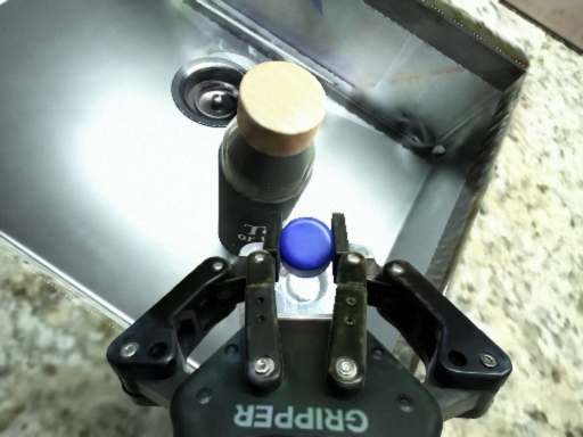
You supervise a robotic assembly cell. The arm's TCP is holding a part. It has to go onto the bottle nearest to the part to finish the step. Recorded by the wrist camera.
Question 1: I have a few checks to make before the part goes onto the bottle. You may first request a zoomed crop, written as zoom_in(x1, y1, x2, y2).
zoom_in(230, 170, 380, 320)
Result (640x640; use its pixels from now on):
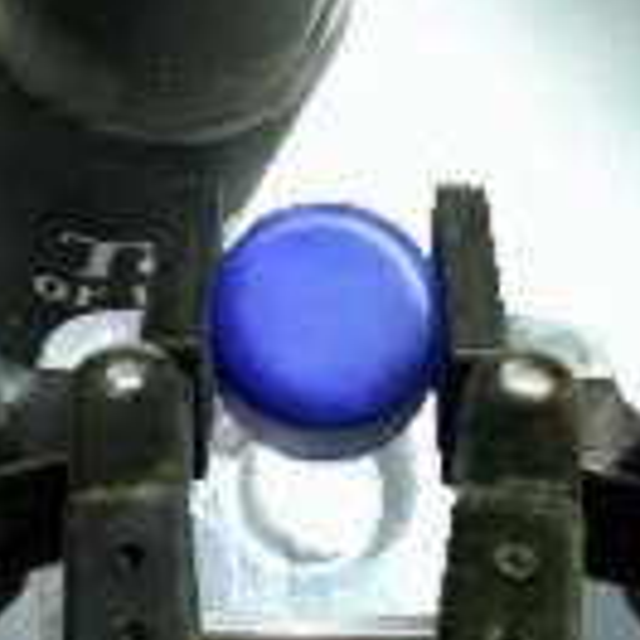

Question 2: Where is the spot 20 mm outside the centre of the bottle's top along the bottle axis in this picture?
(373, 445)

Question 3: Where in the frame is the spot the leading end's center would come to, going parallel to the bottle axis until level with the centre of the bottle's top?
(313, 362)

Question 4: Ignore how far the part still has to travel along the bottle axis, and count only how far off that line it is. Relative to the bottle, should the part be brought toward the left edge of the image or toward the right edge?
It should be brought toward the right edge.

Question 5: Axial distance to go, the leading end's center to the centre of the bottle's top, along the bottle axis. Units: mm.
6 mm

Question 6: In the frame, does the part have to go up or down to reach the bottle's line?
It has to go down in the frame.

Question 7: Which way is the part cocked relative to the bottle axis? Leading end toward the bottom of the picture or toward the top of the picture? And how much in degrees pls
down, 0.9°

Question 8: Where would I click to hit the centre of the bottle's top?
(333, 472)

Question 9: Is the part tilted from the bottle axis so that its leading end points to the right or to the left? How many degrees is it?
right, 14.2°

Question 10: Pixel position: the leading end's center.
(323, 352)

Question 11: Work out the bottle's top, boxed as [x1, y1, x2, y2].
[244, 383, 420, 565]

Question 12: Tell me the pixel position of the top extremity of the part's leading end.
(321, 246)

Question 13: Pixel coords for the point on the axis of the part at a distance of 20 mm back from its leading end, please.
(323, 310)

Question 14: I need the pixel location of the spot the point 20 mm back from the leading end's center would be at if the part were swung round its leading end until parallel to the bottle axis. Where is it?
(363, 313)
